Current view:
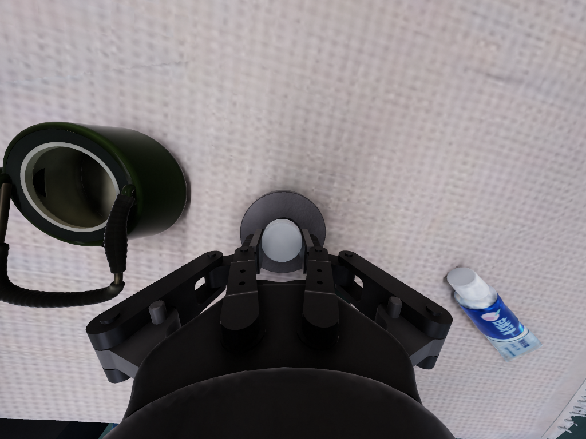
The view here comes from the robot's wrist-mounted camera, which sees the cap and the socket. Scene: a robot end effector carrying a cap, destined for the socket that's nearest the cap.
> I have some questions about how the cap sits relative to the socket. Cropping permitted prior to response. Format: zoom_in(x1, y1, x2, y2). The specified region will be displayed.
zoom_in(240, 180, 340, 280)
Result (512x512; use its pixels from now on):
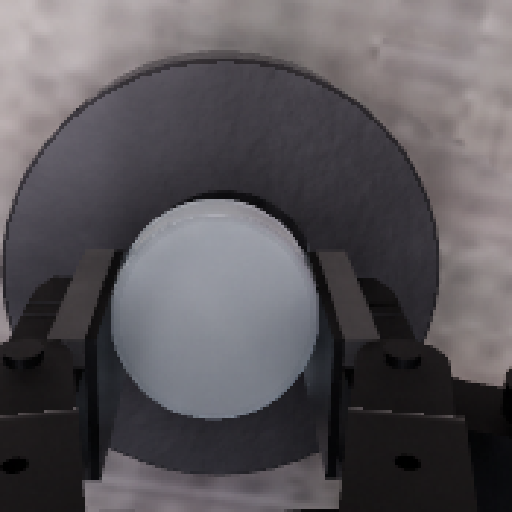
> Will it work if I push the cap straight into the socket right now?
Not yet. Tilt the cap's rear end 11° farther from the camera, pivoting on its leading end. Shift the cap 2 mm right and 2 mm farther from the camera. Then slide it straight in.
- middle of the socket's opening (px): (224, 279)
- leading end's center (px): (215, 295)
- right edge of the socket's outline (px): (315, 275)
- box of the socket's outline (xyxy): [132, 190, 314, 364]
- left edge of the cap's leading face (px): (118, 300)
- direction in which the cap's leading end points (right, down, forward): [-0.06, -0.05, 1.00]
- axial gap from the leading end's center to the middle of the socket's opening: 15 mm
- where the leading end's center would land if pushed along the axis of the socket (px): (215, 269)
